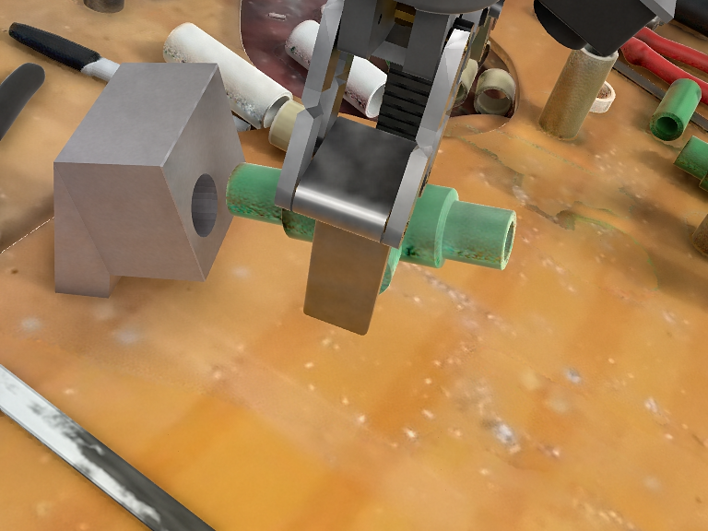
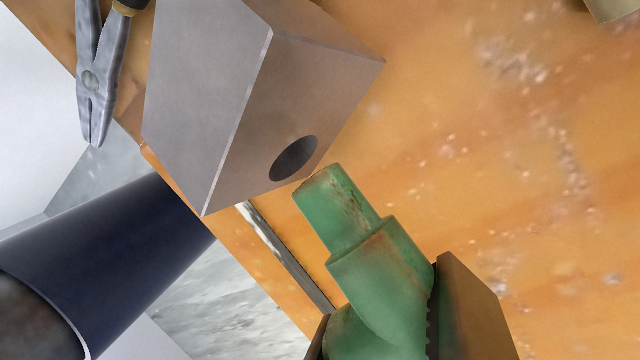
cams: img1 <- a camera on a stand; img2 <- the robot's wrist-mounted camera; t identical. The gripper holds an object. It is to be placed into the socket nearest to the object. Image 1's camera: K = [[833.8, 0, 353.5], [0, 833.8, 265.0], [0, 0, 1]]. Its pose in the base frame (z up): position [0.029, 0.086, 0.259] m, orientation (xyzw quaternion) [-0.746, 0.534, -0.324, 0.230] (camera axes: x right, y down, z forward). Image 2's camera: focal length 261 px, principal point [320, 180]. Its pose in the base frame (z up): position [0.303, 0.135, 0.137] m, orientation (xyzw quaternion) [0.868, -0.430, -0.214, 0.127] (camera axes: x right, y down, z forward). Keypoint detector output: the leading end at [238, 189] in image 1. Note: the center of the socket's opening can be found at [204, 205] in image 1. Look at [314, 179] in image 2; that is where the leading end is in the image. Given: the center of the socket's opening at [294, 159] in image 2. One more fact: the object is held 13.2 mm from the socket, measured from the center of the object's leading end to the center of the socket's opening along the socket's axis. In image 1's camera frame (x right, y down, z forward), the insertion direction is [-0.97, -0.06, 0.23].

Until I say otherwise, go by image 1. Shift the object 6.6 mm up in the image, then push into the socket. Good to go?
Not yet. That move goes the wrong way. Tilt the object's back end 7° up in the image and 6° farther from the camera, pivoting on its leading end. Shift the object 6.6 mm down in the image. Then slide it straight in.
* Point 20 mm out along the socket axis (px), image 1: [255, 208]
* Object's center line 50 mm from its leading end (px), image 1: [366, 212]
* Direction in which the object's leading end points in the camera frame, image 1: [-0.93, -0.19, 0.32]
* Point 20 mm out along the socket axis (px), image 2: [330, 197]
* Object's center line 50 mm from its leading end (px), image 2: [410, 308]
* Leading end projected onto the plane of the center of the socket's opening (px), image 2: [290, 153]
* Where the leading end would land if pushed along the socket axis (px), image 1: [205, 187]
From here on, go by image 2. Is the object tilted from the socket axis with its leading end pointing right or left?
Right
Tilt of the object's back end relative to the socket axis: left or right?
Left
